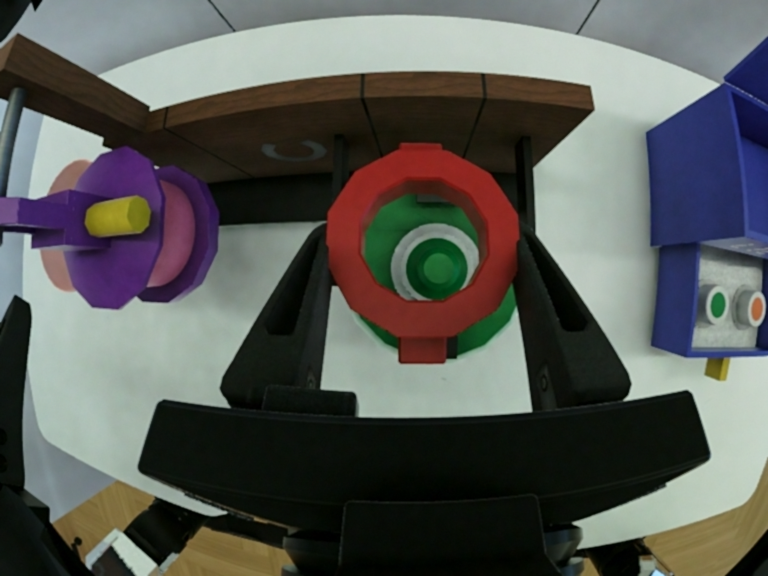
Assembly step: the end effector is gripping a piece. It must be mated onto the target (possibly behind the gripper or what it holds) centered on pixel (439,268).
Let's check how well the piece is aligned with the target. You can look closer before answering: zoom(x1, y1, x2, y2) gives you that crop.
zoom(260, 80, 620, 440)
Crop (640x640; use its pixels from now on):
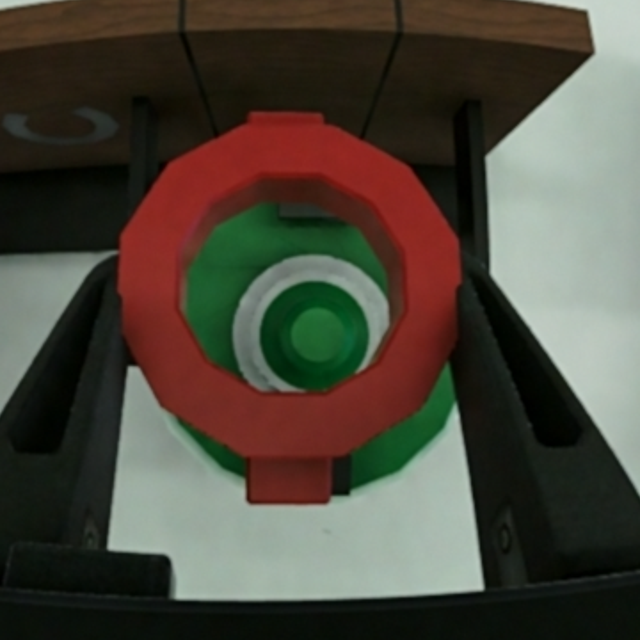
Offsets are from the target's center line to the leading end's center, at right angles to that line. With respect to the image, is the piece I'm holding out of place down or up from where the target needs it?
up
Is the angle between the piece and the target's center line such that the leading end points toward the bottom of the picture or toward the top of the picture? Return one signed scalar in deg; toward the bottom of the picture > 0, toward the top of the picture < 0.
10
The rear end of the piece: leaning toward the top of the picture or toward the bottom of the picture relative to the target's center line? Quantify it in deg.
10° up
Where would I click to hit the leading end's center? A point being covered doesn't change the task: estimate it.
(287, 297)
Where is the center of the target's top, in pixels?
(318, 334)
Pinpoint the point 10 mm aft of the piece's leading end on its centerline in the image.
(291, 284)
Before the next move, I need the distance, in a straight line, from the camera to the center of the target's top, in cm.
16.8 cm
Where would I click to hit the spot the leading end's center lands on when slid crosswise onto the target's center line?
(329, 331)
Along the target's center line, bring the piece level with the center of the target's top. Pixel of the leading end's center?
(286, 309)
